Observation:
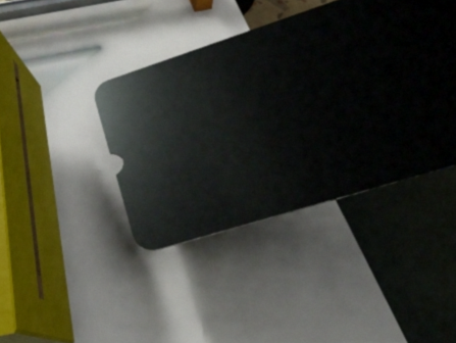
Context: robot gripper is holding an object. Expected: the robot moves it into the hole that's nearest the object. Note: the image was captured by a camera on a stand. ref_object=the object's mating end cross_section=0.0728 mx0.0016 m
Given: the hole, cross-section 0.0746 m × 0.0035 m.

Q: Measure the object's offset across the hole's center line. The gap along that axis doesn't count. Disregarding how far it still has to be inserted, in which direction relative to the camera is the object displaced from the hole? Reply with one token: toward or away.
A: away

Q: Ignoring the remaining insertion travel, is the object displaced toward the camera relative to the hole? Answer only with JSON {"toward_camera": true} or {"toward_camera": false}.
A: {"toward_camera": false}

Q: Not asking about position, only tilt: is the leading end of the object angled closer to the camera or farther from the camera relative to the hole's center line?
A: Closer

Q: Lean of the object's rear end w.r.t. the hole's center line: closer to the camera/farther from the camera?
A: Farther

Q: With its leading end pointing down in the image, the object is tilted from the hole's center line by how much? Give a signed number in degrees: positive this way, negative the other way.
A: 3

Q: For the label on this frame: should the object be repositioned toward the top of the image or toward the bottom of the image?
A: Top

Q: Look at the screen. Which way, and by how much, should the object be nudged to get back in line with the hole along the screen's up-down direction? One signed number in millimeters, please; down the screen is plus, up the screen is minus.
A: -6.8 mm

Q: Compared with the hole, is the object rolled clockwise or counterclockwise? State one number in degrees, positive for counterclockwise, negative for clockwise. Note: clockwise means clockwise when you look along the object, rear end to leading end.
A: 1

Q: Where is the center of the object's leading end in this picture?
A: [113, 164]

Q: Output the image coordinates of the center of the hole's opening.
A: [27, 168]

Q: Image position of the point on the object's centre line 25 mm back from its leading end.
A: [176, 144]

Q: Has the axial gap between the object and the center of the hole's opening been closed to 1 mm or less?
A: No

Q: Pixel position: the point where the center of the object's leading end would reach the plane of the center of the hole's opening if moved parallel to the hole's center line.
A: [52, 180]

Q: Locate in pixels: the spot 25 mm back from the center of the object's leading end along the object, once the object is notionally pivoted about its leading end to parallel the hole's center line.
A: [177, 147]
